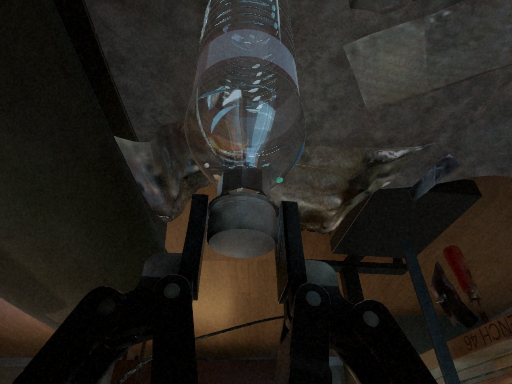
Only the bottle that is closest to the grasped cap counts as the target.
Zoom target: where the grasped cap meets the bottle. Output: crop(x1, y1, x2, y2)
crop(170, 140, 300, 270)
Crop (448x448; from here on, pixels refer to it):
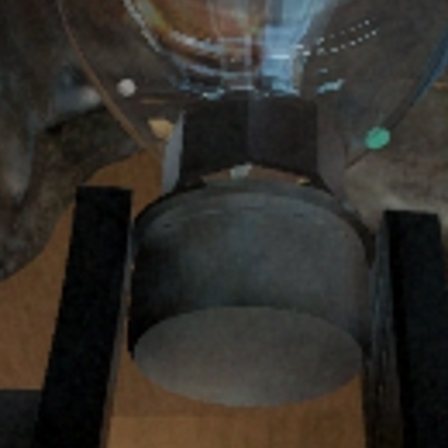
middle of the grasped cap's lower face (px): (252, 245)
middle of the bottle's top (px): (252, 215)
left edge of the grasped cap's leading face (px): (128, 241)
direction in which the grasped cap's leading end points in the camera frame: [0.01, -0.83, 0.56]
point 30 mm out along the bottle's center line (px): (247, 425)
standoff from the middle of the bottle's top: 0.77 cm
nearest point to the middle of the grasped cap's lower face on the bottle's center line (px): (251, 264)
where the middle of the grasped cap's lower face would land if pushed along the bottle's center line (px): (253, 195)
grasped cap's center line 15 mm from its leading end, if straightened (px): (249, 351)
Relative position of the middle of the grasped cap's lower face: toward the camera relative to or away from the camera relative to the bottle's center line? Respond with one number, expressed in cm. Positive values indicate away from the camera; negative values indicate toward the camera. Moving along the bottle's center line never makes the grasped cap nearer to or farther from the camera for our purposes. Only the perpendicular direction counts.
-0.43
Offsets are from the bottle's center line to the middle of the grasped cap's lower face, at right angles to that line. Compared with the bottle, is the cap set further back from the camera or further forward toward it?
Further forward
